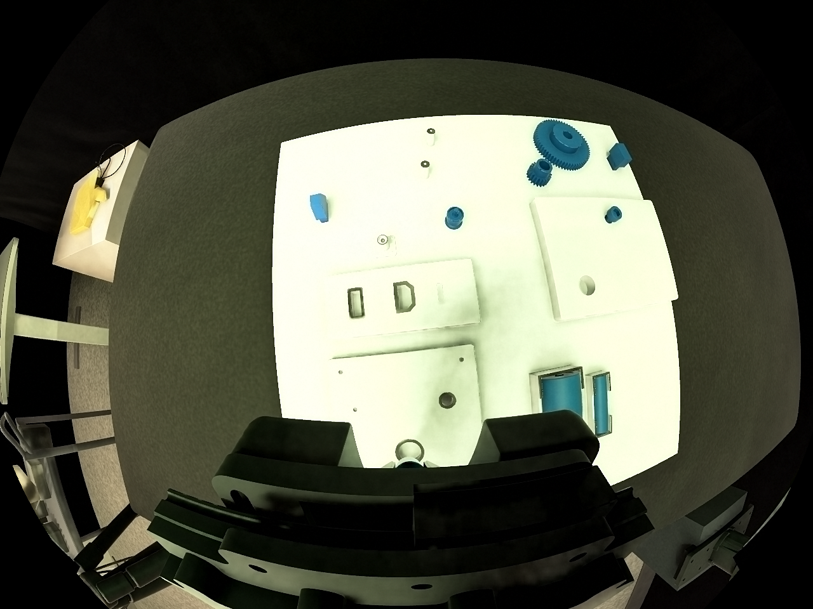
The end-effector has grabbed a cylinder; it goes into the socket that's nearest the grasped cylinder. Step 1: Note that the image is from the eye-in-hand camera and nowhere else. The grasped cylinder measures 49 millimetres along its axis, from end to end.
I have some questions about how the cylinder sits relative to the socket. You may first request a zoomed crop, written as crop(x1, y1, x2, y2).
crop(360, 400, 460, 500)
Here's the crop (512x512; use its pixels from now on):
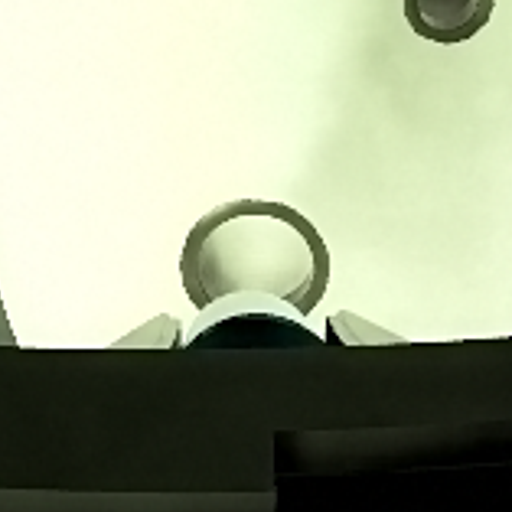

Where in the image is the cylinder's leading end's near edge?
x=256, y=290

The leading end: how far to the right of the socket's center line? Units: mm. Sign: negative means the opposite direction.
0.5

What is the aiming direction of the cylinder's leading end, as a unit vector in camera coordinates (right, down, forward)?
[-0.01, 0.46, 0.89]

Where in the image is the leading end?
x=249, y=352

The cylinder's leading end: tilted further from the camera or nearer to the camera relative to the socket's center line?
Further

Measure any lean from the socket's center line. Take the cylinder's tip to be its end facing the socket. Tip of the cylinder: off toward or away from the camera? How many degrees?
Away, 18.5°

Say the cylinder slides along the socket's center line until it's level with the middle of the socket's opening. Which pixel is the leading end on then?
x=259, y=257

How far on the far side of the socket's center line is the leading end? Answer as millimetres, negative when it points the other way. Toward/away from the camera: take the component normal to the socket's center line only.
-1.8

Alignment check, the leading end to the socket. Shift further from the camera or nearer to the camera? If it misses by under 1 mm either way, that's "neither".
Further

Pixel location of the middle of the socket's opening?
x=255, y=268
